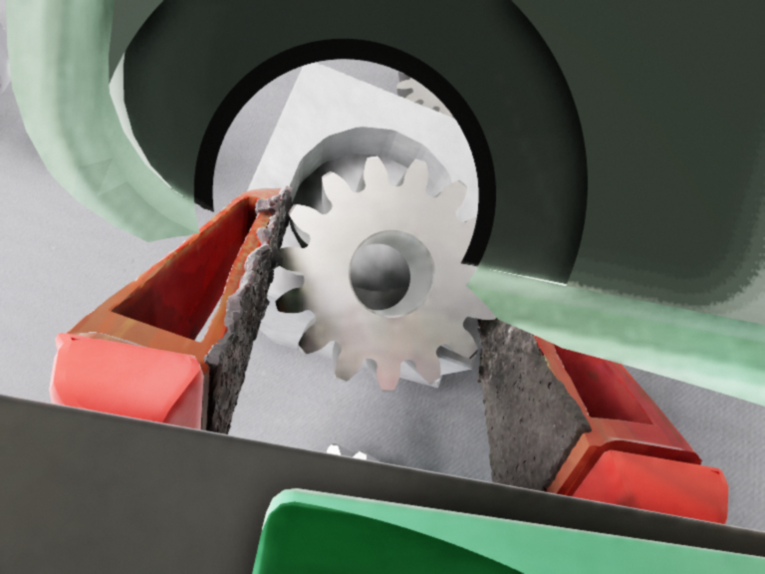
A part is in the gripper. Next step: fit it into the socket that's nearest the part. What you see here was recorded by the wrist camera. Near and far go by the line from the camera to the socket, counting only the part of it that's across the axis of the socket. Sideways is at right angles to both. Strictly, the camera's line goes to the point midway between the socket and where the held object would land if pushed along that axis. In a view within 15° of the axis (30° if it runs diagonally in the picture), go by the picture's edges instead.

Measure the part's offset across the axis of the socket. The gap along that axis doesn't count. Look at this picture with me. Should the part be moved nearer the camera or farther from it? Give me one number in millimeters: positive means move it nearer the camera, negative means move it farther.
-18.6 mm
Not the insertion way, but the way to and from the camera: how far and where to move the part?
18.6 mm farther from the camera
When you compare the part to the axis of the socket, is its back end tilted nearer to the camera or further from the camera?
Nearer
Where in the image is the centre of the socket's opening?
(375, 205)
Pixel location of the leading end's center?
(377, 277)
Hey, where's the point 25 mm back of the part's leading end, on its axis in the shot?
(392, 273)
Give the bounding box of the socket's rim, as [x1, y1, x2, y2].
[288, 127, 459, 291]
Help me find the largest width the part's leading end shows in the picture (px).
186 px
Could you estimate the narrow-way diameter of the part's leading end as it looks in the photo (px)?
183 px
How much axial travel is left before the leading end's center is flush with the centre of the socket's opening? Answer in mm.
7.7 mm
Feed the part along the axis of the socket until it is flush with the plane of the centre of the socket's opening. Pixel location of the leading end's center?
(372, 284)
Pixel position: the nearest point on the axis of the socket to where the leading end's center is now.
(380, 193)
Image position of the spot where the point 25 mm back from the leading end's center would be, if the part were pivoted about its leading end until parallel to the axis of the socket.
(399, 244)
